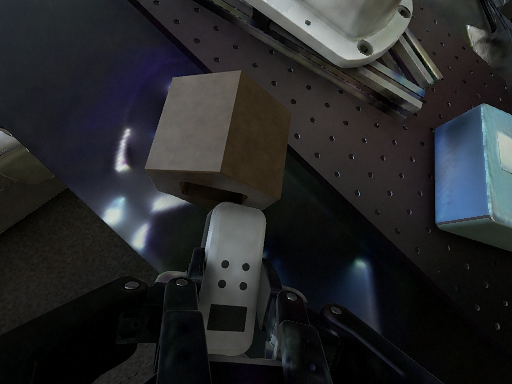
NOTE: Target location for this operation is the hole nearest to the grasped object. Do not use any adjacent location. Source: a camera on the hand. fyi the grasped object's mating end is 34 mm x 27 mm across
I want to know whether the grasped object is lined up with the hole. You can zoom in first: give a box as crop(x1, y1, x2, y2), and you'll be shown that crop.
crop(90, 80, 350, 340)
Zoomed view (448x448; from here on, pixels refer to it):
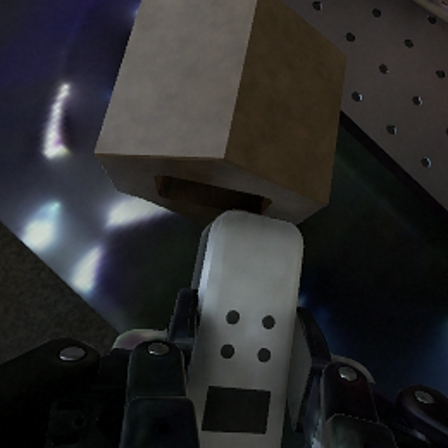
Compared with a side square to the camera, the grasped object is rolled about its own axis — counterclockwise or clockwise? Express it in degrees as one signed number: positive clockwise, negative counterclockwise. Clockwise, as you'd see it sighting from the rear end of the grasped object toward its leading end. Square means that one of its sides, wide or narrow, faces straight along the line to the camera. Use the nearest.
15.7
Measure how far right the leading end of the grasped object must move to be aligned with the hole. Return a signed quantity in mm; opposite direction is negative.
-16.2
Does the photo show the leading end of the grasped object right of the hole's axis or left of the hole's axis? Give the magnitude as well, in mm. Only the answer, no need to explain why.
16.2 mm right
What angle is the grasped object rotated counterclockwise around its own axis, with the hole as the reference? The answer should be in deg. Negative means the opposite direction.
-8.0
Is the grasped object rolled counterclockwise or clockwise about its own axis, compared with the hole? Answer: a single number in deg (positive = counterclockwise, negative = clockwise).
-8.0
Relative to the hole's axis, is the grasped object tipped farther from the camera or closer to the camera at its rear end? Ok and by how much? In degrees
1.9 deg closer
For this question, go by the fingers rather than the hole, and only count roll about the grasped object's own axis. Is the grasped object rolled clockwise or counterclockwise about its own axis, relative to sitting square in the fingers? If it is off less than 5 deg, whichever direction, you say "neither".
Clockwise
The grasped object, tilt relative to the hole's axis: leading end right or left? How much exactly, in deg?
1.2 deg left
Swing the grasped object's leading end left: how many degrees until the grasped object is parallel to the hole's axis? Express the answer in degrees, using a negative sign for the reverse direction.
-1.2
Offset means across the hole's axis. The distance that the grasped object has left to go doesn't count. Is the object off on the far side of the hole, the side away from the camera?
Yes
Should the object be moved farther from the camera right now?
No
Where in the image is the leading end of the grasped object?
[254, 219]
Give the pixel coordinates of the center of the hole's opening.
[212, 197]
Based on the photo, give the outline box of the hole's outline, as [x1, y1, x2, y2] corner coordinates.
[152, 172, 275, 217]
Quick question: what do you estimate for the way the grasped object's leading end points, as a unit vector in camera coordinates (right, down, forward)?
[0.13, -0.94, 0.31]
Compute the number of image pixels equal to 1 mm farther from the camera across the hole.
0.7
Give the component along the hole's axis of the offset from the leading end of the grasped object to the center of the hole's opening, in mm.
2.0
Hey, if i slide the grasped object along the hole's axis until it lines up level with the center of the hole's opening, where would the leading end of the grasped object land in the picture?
[255, 214]
